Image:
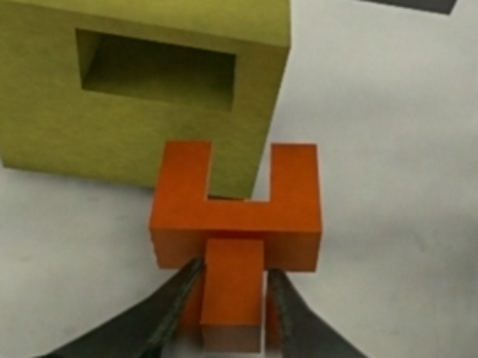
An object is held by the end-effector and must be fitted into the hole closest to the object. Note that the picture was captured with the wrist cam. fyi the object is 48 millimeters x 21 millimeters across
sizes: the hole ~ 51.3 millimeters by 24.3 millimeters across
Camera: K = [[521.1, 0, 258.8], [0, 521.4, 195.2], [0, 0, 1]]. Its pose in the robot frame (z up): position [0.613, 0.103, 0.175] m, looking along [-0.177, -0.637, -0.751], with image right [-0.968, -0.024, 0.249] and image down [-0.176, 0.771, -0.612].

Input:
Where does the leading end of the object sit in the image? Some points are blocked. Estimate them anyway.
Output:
(241, 164)
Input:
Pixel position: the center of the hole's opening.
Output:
(158, 73)
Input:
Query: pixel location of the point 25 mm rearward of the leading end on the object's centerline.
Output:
(237, 224)
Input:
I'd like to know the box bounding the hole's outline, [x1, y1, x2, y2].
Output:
[74, 27, 241, 112]
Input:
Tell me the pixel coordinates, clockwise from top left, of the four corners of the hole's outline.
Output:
(74, 27), (241, 55), (231, 112), (81, 90)
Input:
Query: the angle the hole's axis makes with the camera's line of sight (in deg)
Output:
39
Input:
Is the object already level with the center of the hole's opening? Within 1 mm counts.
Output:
No
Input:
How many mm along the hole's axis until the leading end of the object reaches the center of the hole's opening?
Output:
20.4 mm
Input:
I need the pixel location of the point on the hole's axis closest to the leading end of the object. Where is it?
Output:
(148, 115)
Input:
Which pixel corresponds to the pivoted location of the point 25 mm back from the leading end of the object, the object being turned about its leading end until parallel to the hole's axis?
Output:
(238, 225)
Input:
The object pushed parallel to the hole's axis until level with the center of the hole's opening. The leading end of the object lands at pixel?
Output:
(244, 122)
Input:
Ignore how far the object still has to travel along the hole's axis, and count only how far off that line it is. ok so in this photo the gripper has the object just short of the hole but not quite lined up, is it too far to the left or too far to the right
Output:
too far to the right
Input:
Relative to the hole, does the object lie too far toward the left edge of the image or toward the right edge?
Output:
It lies too far toward the right edge.
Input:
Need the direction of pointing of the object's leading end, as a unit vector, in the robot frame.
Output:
[-0.01, -1.00, -0.02]
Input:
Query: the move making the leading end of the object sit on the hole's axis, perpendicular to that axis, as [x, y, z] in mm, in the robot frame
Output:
[32.0, 0.0, 13.6]
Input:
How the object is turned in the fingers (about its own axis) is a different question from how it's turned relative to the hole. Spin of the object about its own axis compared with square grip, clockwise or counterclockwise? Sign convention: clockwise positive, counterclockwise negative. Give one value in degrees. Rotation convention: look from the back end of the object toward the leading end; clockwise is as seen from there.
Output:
-1
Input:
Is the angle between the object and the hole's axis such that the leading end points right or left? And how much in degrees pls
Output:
0 deg
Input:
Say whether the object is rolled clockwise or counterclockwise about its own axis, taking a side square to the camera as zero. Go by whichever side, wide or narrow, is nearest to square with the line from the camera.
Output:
Counterclockwise
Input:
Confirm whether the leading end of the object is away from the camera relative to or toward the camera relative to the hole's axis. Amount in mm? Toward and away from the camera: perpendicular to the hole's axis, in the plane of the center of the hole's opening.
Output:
15.5 mm away
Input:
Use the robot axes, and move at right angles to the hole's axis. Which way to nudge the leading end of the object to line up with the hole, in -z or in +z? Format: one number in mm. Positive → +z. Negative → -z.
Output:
+13.6
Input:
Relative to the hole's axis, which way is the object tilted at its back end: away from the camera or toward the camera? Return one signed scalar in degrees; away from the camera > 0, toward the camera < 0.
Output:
-1
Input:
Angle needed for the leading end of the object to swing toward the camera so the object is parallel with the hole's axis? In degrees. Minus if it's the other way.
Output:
+1
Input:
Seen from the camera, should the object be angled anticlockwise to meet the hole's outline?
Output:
No
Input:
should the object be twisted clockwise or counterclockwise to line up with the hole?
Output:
clockwise
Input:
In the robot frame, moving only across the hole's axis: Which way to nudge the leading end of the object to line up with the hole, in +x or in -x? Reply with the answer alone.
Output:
+x
